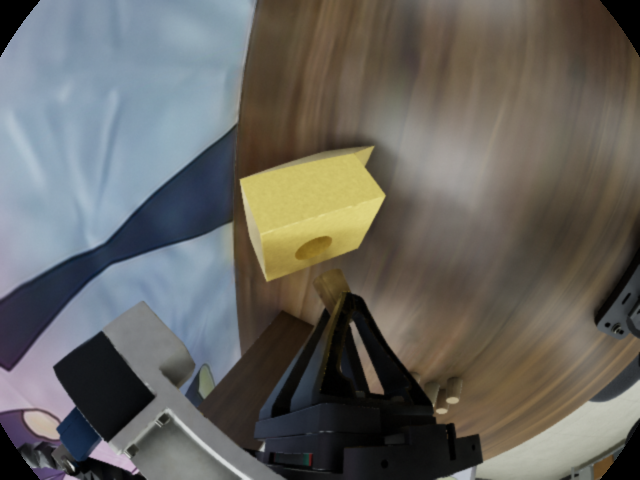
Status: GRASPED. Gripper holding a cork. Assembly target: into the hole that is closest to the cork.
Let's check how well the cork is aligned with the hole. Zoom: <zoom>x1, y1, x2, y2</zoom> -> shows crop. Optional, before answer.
<zoom>250, 210, 360, 320</zoom>
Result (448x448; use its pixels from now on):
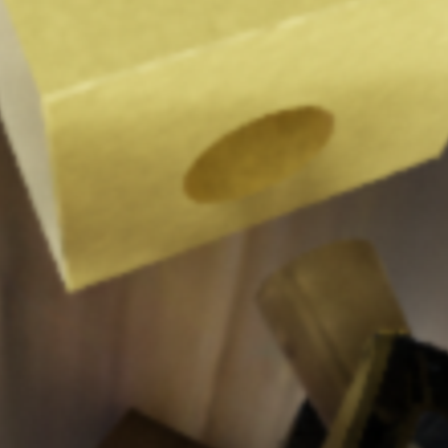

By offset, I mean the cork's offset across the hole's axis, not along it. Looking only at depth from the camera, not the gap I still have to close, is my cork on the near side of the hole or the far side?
It's on the far side.

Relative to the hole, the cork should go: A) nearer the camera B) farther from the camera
A

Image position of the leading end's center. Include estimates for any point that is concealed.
[313, 275]

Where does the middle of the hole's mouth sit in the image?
[260, 156]

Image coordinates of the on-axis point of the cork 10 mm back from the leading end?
[342, 331]

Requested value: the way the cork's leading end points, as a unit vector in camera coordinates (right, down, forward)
[-0.41, -0.77, 0.48]

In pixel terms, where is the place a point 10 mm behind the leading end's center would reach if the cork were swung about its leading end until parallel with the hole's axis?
[342, 332]

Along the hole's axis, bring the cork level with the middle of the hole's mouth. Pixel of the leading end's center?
[276, 202]

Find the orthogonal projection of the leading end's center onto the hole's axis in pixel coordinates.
[301, 238]

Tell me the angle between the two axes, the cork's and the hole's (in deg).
5
